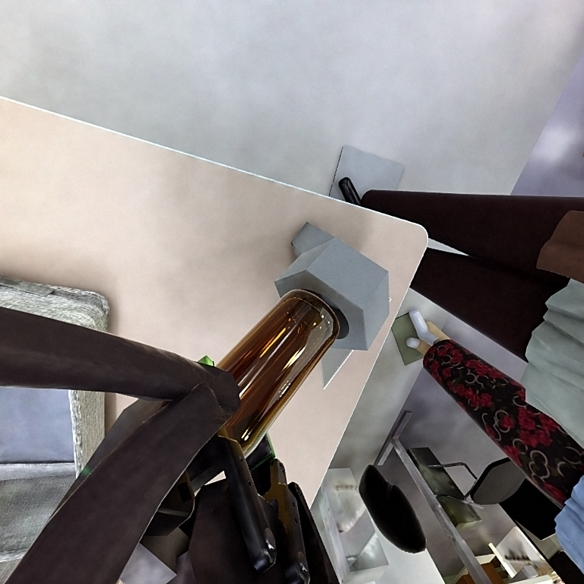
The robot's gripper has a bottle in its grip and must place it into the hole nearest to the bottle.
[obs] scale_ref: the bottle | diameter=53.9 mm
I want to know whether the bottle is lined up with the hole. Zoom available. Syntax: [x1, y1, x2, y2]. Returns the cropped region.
[170, 240, 390, 460]
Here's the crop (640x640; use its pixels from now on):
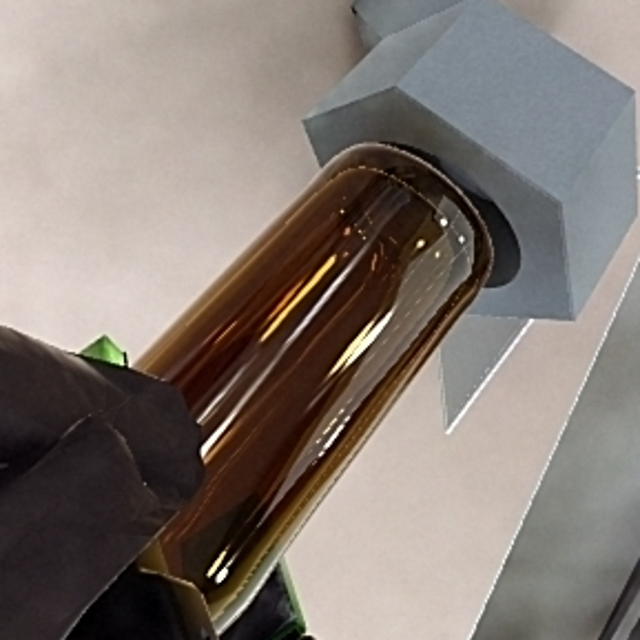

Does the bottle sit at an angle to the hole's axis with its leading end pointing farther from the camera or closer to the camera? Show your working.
If it were straight, the bottle would be seen about 61° from end-on
It's seen about 62° from end-on
Its rear end leans 62 - 61 = 1° farther from the camera, so its leading end points closer to the camera
=> Closer

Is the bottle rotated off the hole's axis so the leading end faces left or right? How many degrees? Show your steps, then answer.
Leading end at (418, 208)
50 mm back along its center line: (301, 344)
If it were straight, that would be at (307, 347)
The difference has a component of 6.2 px left
At about 4.1 px/mm, that's 6.2 / 4.1 = 1.5 mm
Its rear end leans asin(1.5 / 50) = 2° that way, so its leading end points right
=> Right, 2°

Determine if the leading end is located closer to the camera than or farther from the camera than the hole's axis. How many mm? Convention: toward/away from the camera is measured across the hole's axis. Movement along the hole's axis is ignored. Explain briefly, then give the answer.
Leading end at (418, 208), hole at (431, 218)
Gap along the axis ≈ 2.4 mm
Pushed straight in, it lands at (423, 202)
Its miss has a component of 7.5 px closer to the camera
Scale that way ≈ 1.76 px/mm
Offset = 7.5 / 1.76 = 4.3 mm
=> Closer, 4.3 mm

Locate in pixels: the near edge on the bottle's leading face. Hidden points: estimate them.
(446, 171)

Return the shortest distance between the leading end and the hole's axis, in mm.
6.2 mm

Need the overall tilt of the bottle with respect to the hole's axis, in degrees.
2°
